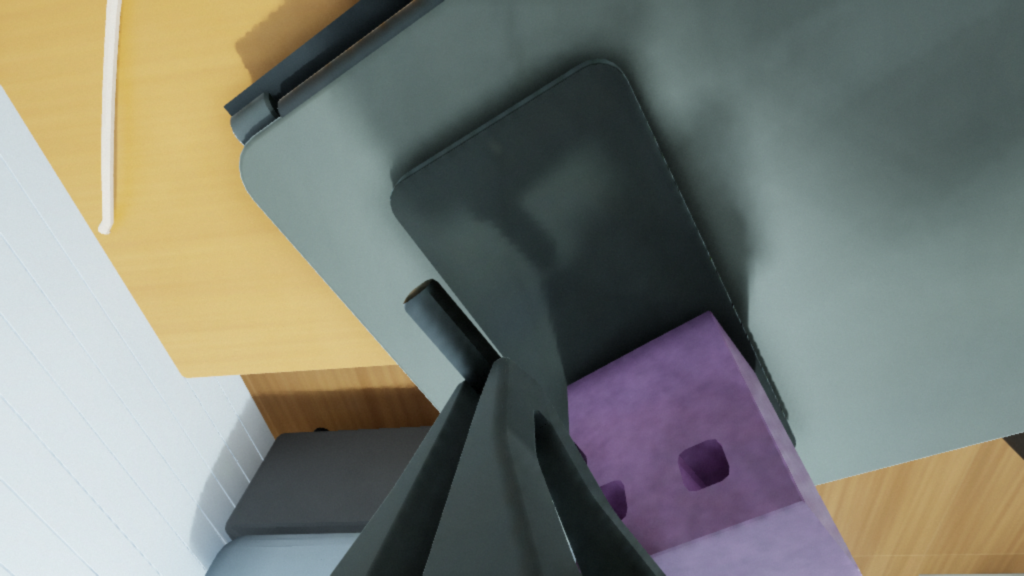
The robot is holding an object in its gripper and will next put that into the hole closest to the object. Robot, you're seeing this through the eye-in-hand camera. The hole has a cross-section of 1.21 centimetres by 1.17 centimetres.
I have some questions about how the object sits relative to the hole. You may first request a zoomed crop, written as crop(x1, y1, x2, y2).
crop(520, 420, 660, 560)
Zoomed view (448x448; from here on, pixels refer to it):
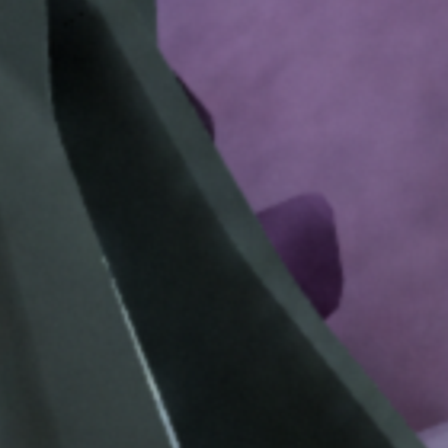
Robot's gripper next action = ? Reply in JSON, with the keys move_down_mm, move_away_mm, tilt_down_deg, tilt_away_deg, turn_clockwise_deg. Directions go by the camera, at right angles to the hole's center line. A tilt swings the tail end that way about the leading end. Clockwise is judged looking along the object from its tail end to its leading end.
{"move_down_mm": 0.3, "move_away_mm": -0.4, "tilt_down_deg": 5, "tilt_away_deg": -8, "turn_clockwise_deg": 4}
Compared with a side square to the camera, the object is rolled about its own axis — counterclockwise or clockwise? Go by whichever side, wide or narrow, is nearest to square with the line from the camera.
clockwise
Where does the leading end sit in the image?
x=175, y=170
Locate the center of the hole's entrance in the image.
x=276, y=270
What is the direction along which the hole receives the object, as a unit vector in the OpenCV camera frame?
[0.63, 0.68, 0.37]
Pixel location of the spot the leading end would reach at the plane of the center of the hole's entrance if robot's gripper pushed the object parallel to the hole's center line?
x=276, y=264
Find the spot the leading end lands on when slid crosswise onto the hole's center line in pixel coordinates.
x=175, y=176
